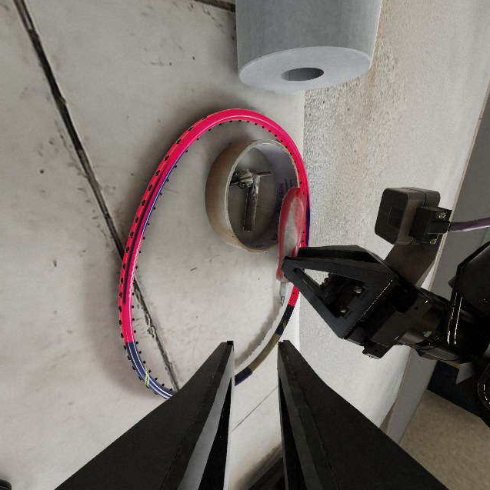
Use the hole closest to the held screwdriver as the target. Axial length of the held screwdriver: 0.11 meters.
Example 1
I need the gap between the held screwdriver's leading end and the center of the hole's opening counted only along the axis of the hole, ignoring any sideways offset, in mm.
64.3

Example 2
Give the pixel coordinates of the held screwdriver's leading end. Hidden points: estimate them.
[295, 187]

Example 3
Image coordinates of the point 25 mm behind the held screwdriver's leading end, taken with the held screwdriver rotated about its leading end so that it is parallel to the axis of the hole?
[293, 219]

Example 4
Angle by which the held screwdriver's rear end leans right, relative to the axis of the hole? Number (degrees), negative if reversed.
-3

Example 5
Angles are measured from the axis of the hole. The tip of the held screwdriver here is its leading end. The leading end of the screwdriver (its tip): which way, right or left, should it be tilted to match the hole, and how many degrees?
Left, 3°

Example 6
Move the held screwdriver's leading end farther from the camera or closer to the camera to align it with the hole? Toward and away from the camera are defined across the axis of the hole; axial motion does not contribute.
closer

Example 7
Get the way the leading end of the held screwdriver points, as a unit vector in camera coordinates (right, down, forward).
[0.03, -0.89, -0.46]

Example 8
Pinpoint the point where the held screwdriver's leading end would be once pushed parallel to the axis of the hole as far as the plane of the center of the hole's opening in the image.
[302, 79]

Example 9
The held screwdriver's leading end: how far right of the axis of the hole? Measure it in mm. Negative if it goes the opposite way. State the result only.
0.3

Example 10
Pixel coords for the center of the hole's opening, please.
[301, 74]
